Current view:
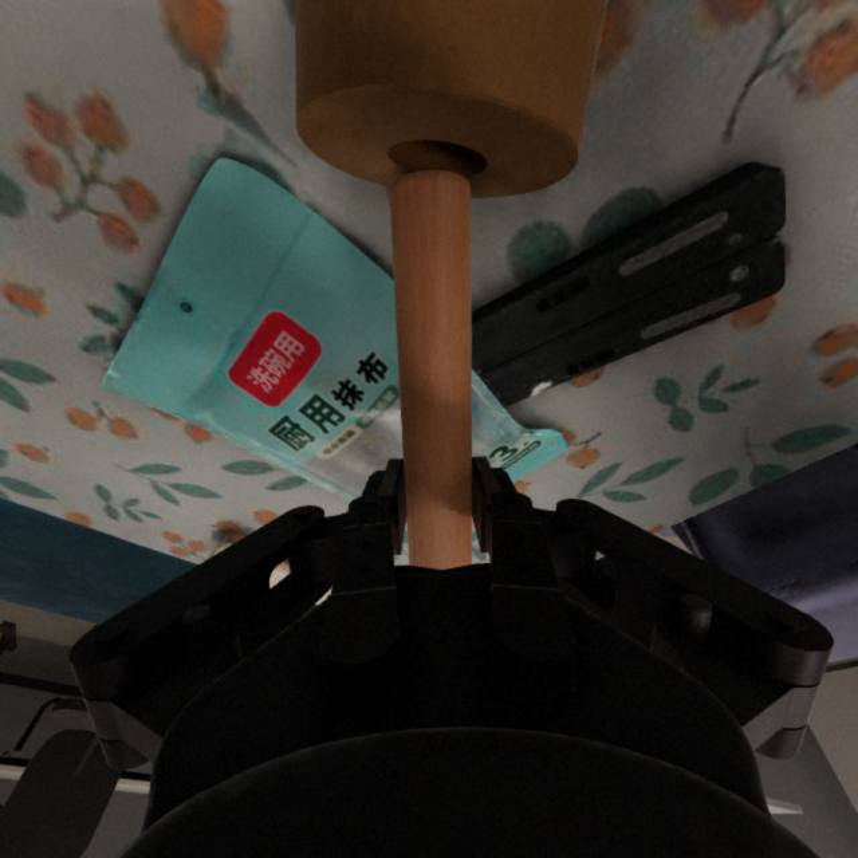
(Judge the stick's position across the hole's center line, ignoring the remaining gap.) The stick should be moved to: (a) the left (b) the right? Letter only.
b
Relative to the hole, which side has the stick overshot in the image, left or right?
Left
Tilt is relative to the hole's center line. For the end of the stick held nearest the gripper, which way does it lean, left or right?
right
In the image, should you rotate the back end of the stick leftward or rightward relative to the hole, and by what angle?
Leftward, 7.6°
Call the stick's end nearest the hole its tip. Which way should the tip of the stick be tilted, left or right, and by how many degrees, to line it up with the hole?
Right, 7.6 degrees
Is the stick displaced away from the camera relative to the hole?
Yes
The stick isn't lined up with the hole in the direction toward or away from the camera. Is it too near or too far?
Too far
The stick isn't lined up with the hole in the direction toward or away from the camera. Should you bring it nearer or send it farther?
Nearer
